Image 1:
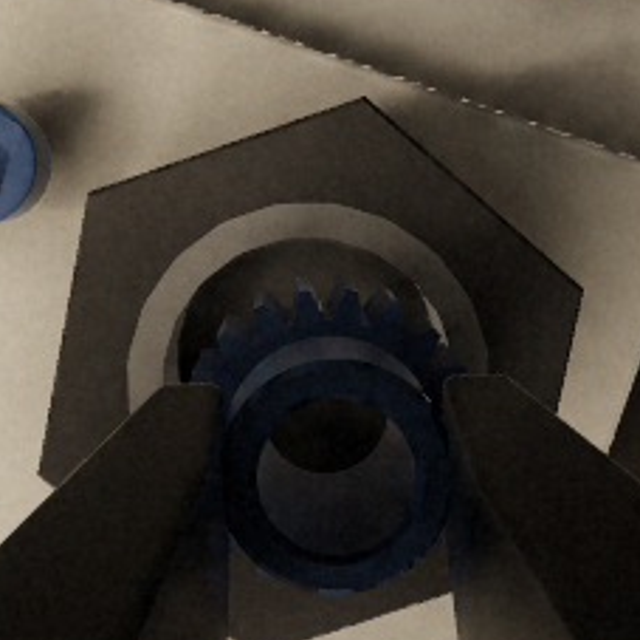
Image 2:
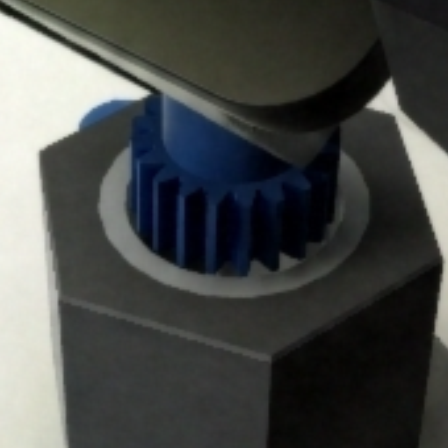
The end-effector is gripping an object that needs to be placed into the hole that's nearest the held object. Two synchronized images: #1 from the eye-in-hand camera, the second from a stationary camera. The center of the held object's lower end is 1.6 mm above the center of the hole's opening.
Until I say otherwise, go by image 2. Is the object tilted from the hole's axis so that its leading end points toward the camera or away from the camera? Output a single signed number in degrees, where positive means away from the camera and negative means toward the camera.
0
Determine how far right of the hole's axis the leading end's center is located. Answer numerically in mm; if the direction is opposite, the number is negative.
0
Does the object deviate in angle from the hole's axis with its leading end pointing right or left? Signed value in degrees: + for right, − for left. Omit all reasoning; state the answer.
-1
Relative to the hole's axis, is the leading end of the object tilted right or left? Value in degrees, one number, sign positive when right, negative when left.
-1
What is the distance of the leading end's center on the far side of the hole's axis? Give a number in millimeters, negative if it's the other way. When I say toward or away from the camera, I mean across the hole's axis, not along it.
-2
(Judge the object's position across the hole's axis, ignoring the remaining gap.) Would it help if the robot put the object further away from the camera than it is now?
Yes
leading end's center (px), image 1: (325, 411)
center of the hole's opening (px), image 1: (308, 384)
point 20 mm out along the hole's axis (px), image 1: (310, 443)
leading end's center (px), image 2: (232, 204)
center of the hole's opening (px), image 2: (233, 200)
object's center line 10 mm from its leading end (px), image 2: (235, 136)
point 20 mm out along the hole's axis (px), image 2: (237, 61)
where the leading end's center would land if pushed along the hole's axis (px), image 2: (232, 214)
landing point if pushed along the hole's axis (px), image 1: (324, 407)
